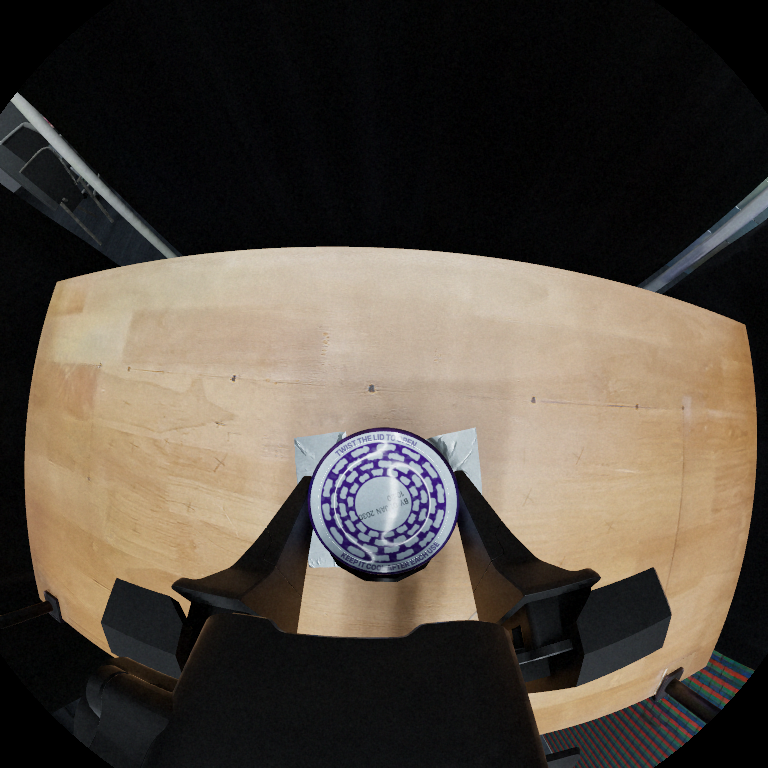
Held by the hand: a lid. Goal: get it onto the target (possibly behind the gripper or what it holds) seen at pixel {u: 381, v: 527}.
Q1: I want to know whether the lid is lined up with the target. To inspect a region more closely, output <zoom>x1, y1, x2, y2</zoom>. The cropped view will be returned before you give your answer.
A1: <zoom>230, 310, 520, 600</zoom>
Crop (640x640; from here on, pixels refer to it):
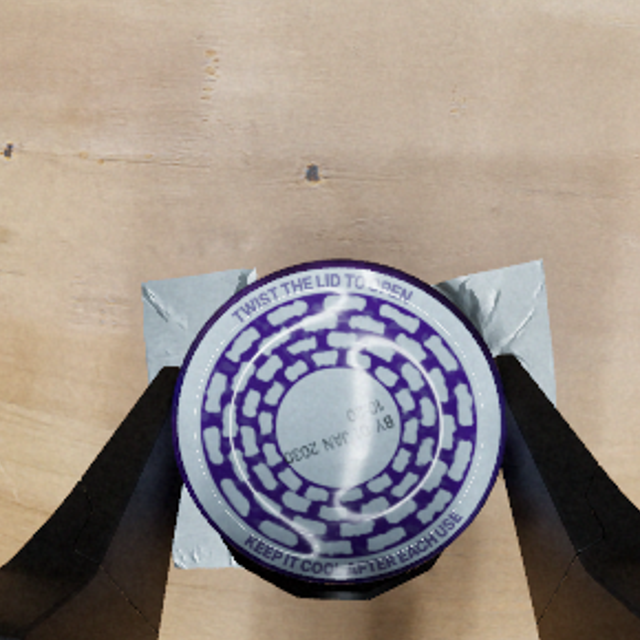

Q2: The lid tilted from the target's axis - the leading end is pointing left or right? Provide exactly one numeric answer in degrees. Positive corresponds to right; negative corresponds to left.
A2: 0

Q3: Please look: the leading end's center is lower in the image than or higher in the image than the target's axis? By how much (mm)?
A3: 14.6 mm higher

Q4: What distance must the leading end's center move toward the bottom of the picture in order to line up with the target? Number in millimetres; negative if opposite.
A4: +14.6
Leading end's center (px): (339, 421)
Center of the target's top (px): (334, 480)
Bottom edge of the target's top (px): (334, 602)
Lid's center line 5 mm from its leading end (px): (338, 425)
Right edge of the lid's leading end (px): (502, 418)
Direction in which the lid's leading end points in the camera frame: [0.03, 0.19, 0.98]
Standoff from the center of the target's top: 7.1 mm
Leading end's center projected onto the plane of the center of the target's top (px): (340, 415)
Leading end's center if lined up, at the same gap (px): (332, 489)
